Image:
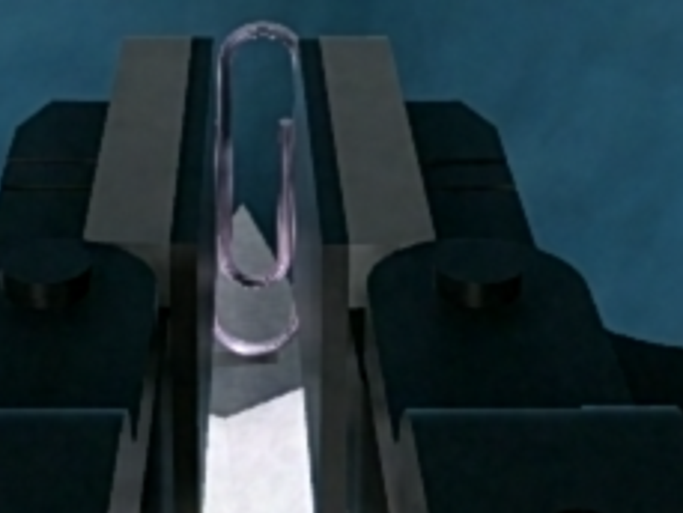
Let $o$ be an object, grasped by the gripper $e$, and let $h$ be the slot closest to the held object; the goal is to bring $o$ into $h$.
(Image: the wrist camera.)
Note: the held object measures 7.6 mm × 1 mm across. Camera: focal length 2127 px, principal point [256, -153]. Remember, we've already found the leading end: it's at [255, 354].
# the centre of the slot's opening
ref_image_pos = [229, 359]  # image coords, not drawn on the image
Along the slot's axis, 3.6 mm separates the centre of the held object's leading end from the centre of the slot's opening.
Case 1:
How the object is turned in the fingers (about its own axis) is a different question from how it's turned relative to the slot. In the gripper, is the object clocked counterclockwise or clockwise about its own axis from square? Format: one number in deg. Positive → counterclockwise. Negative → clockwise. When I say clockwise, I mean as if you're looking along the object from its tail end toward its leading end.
1

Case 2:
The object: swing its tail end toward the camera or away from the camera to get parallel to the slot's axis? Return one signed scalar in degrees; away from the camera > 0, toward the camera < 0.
1

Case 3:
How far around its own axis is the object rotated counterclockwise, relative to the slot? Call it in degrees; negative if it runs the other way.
3

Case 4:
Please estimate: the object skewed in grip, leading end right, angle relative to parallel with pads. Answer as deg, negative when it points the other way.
0

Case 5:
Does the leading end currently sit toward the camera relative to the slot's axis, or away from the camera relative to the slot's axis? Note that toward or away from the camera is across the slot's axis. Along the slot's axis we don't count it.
Toward

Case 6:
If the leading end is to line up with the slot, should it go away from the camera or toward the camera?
Away

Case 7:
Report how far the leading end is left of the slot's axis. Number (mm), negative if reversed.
-2.1

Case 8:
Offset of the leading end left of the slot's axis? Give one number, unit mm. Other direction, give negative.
-2.1
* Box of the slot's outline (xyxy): [176, 348, 282, 369]
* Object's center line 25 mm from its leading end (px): [255, 70]
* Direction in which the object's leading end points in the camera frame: [0.00, 0.93, 0.37]
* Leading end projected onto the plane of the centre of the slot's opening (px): [259, 392]
